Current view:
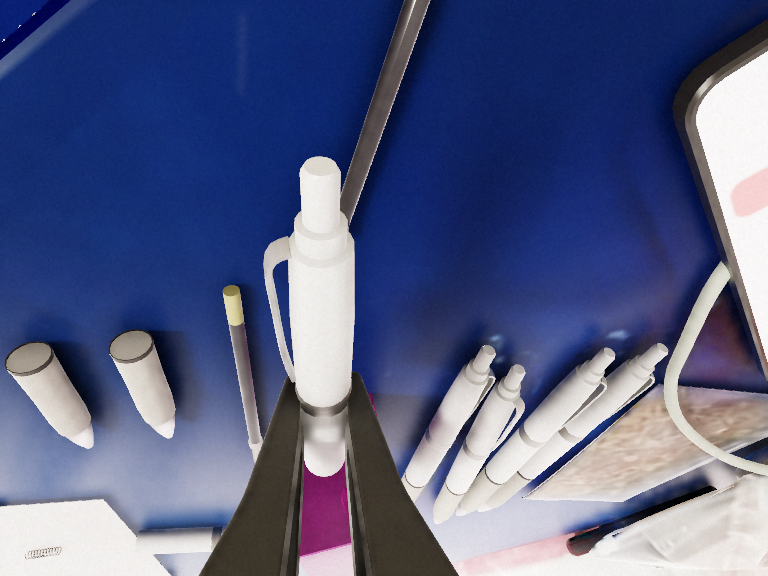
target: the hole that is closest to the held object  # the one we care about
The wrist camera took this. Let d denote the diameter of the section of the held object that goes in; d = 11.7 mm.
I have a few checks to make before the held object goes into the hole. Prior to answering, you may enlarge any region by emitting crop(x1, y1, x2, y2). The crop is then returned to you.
crop(220, 366, 430, 576)
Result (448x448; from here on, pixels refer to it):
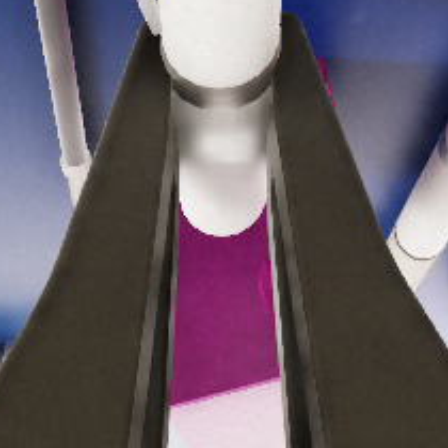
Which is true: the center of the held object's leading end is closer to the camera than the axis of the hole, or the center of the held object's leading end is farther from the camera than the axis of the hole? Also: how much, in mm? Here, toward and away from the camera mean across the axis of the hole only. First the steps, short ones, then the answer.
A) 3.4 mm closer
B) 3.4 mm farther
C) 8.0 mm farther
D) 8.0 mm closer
Leading end at (223, 192), hole at (302, 277)
Gap along the axis ≈ 26.9 mm
Pushed straight in, it lands at (246, 271)
Its miss has a component of 22.8 px farther from the camera
Scale that way ≈ 6.68 px/mm
Offset = 22.8 / 6.68 = 3.4 mm
Answer: B
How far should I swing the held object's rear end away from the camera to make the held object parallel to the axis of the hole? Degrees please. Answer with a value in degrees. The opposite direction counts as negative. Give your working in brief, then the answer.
If it were straight, the held object would be seen about 26° from end-on
It's seen about 21° from end-on
Its rear end leans 26 - 21 = 5° closer to the camera, so its leading end points farther from the camera
Answer: 5
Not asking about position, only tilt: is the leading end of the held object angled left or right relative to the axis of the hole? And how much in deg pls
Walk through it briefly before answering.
Leading end at (223, 192)
30 mm back along its center line: (220, 88)
If it were straight, that would be at (189, 70)
The difference has a component of 26.5 px right
At about 9.32 px/mm, that's 26.5 / 9.32 = 2.8 mm
Its rear end leans asin(2.8 / 30) = 5° that way, so its leading end points left
Answer: 5° left
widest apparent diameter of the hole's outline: 91 px
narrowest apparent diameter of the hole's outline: 85 px
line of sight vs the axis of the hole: 21°
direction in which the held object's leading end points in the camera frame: [-0.08, 0.65, 0.76]
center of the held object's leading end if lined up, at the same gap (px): (288, 198)
